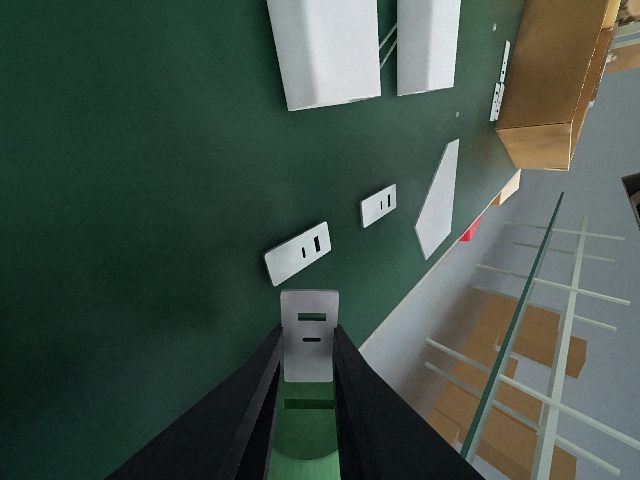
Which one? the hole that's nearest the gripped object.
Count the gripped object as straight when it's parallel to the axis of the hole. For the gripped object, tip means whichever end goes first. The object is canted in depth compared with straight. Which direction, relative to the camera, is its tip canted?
Away from the camera
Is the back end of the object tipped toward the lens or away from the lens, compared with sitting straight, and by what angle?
Toward the lens, 7°
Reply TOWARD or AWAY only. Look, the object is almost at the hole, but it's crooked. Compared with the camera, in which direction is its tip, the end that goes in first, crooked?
AWAY
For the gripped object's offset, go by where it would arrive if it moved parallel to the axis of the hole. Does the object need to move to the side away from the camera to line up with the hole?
Yes
